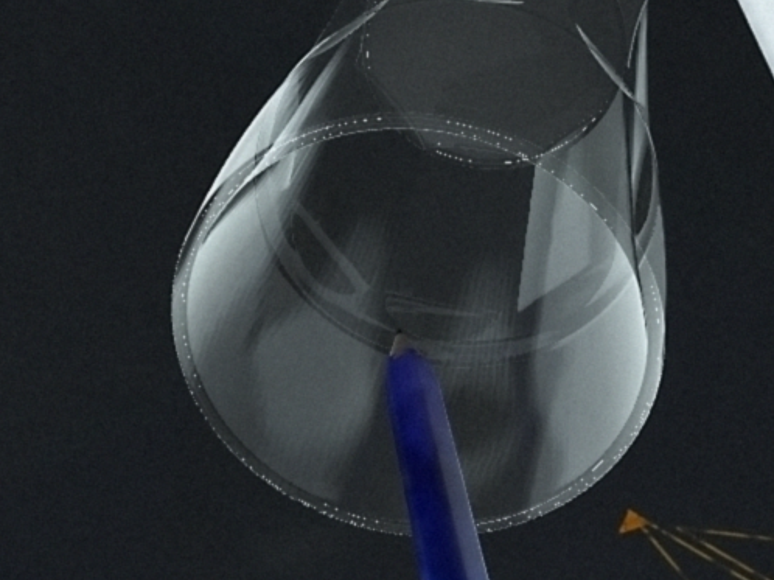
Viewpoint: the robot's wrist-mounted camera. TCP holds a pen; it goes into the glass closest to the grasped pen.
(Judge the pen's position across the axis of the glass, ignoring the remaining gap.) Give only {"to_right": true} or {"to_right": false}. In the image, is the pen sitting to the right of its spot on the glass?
{"to_right": false}
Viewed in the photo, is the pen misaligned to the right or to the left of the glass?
Left
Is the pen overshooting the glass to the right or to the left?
left
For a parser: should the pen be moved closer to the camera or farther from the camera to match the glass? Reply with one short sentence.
It should be moved farther from the camera.
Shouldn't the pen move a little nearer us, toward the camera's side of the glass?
No
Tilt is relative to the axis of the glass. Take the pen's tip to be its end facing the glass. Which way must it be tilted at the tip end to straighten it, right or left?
right
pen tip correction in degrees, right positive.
11
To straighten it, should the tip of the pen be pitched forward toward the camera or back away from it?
The tip should be pitched forward toward the camera.
